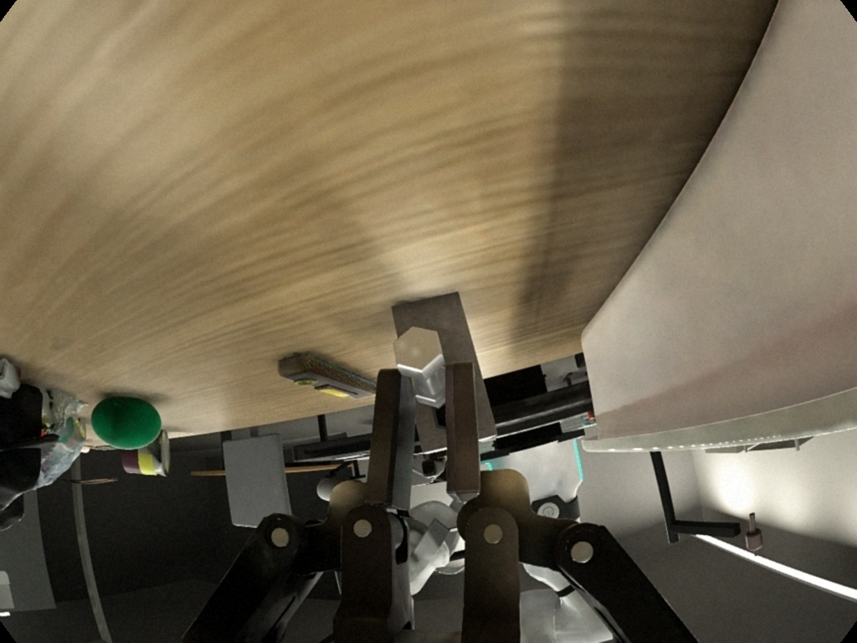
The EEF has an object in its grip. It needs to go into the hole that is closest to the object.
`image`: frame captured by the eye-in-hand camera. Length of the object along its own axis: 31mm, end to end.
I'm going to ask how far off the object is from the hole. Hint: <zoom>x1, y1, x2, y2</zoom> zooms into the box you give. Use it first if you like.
<zoom>370, 330, 490, 450</zoom>
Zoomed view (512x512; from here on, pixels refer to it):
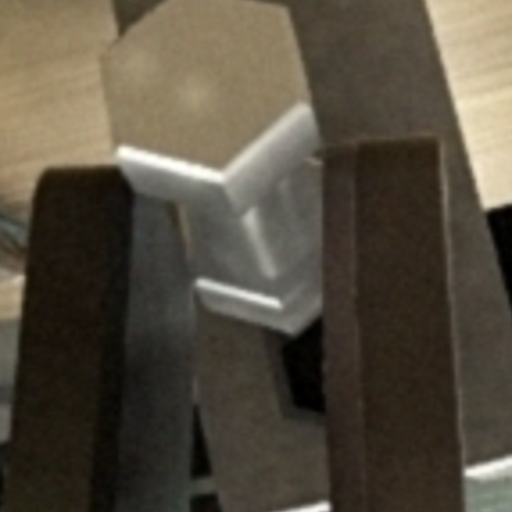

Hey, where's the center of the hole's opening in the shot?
[353, 350]

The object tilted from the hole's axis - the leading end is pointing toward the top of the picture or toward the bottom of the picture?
down

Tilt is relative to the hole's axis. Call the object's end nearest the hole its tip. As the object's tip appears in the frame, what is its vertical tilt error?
Tip tilted down

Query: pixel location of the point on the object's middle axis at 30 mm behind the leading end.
[203, 85]

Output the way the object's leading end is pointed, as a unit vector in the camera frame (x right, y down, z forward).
[0.15, 0.49, 0.86]

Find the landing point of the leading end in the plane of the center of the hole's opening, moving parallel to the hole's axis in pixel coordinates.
[285, 320]

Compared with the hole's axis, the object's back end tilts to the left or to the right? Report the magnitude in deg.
left, 6°

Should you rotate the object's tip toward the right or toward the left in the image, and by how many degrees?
Toward the left, 6°

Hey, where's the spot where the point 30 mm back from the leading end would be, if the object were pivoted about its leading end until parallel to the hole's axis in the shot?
[259, 156]

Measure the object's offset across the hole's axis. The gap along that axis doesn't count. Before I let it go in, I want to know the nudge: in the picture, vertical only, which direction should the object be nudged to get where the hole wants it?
Down

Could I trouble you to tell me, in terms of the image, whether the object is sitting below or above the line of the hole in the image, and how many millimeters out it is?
Above, 3 mm

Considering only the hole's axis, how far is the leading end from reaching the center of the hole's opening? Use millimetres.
Can't tell exactly when looking along the axis: roughly 33 to 50 mm. A side view would settle it.

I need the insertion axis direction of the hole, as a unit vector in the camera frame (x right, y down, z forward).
[0.04, 0.36, 0.93]
